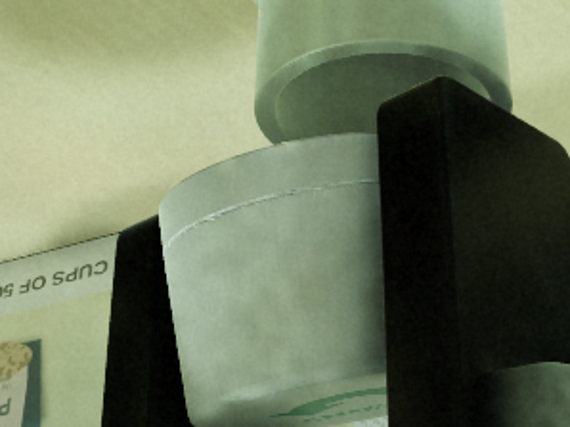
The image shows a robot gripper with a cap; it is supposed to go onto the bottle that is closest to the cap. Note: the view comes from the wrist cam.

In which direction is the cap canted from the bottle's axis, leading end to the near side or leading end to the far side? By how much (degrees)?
Near side, 11°
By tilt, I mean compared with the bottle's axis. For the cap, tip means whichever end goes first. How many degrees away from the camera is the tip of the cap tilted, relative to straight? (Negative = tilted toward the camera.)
-11°
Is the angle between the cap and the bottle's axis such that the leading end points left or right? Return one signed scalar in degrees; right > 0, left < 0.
-10
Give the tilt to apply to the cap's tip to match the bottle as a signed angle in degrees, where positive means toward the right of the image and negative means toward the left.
+10°
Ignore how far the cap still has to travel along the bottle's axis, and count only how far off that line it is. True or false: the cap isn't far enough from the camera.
False
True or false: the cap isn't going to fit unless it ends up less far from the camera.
True
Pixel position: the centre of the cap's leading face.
x=313, y=189
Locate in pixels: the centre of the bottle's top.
x=382, y=115
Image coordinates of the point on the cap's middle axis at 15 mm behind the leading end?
x=339, y=340
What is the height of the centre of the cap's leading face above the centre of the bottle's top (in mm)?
5.1 mm
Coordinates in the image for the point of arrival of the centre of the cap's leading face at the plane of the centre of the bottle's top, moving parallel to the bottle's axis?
x=314, y=144
